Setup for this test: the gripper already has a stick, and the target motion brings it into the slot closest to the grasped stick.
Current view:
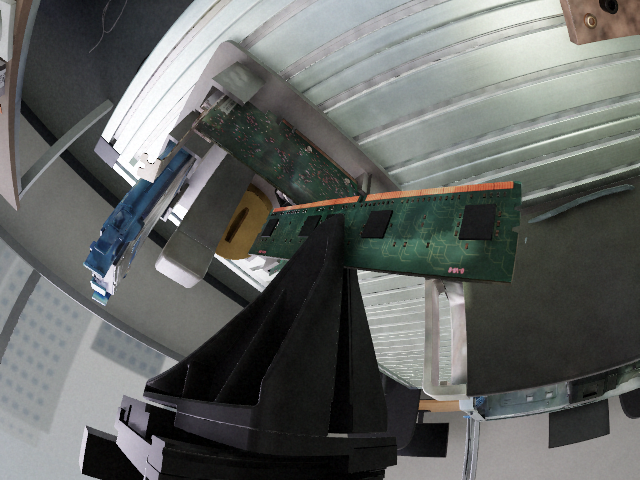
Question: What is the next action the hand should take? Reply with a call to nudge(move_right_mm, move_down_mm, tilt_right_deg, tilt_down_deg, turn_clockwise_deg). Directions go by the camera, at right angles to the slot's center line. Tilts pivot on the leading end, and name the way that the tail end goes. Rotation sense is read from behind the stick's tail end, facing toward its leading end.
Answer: nudge(3.2, -0.3, -12, 4, 0)
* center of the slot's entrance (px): (236, 224)
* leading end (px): (260, 231)
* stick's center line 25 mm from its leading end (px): (283, 231)
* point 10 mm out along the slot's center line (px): (238, 224)
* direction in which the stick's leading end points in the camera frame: [-0.63, -0.01, 0.77]
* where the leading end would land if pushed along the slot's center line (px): (233, 224)
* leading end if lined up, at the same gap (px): (266, 230)
